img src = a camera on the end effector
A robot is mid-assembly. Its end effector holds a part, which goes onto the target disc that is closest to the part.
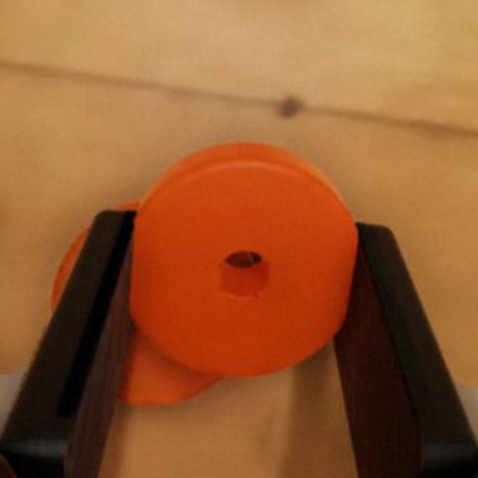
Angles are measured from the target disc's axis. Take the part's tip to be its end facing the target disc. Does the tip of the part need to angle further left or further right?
Further left
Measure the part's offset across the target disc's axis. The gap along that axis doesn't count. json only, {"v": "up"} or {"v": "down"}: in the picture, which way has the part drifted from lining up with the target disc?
{"v": "up"}
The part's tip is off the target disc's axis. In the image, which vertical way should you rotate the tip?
Down
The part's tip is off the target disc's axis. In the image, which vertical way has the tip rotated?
Up
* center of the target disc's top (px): (157, 303)
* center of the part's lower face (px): (242, 246)
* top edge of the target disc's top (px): (158, 199)
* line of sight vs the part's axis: 27°
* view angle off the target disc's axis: 18°
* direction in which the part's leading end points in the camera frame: [-0.09, -0.23, 0.97]
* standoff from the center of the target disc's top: 13 mm
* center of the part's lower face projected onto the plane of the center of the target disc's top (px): (238, 231)
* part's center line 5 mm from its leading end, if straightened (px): (244, 253)
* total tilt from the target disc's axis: 15°
